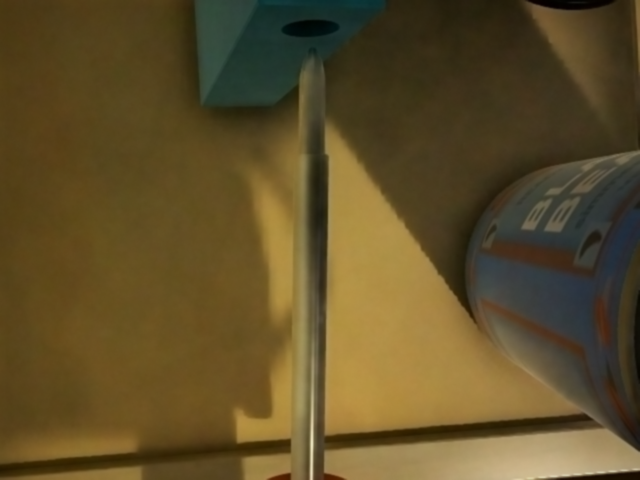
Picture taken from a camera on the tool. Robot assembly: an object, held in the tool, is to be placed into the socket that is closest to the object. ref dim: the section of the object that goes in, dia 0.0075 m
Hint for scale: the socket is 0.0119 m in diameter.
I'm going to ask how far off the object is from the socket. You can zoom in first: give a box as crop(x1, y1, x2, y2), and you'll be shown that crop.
crop(210, 0, 450, 240)
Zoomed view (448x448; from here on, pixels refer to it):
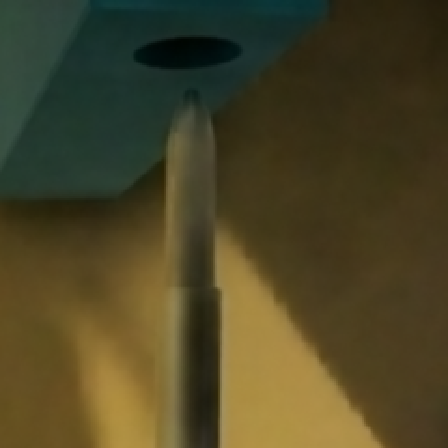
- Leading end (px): [191, 89]
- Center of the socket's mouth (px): [187, 53]
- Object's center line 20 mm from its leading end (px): [189, 270]
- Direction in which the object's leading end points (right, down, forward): [0.01, -0.99, -0.11]
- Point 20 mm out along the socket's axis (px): [197, 240]
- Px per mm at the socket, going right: 9.3
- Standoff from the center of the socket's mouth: 2.7 mm
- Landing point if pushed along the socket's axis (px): [190, 65]
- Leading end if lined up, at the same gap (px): [188, 78]
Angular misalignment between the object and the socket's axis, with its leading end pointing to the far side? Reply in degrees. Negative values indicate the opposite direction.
-4.2
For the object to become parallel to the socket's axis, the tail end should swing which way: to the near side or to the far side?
Near side
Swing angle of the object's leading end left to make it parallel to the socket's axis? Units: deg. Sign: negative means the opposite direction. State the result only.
3.9
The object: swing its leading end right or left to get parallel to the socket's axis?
Left
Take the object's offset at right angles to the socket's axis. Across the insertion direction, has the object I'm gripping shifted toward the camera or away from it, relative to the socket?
It has shifted away from the camera.
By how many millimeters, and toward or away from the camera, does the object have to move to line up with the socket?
4.5 mm toward the camera.
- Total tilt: 5.7°
